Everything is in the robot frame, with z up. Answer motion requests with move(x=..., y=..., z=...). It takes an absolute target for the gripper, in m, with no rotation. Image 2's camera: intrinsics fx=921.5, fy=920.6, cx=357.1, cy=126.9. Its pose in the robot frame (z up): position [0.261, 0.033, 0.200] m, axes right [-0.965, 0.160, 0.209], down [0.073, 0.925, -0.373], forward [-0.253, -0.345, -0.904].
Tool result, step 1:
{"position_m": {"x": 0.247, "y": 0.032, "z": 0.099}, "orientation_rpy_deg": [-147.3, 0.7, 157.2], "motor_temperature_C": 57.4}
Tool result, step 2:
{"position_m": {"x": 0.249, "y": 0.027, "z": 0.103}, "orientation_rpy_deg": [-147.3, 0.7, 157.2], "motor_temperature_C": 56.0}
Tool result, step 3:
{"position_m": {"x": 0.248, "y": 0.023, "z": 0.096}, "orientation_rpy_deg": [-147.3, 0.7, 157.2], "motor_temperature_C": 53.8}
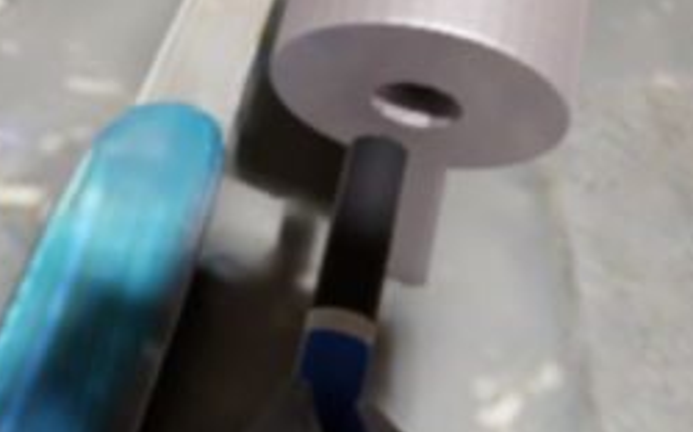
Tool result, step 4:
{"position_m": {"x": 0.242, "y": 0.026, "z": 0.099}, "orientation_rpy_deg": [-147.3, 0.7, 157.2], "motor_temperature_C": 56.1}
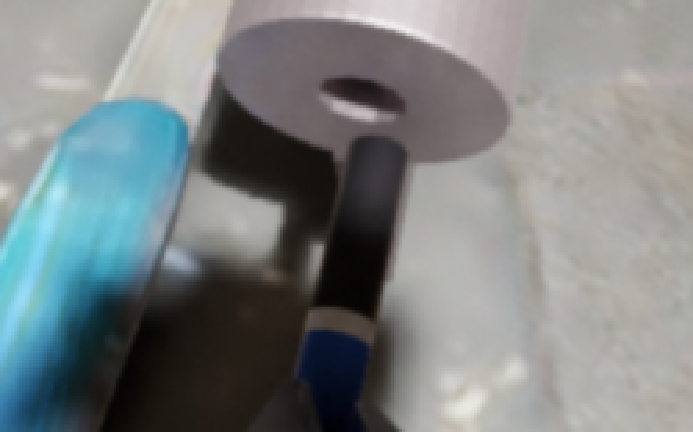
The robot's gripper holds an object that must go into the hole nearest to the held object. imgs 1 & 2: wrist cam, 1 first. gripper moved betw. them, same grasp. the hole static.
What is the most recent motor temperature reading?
56.1 C
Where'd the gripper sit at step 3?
{"x": 0.248, "y": 0.023, "z": 0.096}
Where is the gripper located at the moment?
{"x": 0.242, "y": 0.026, "z": 0.099}
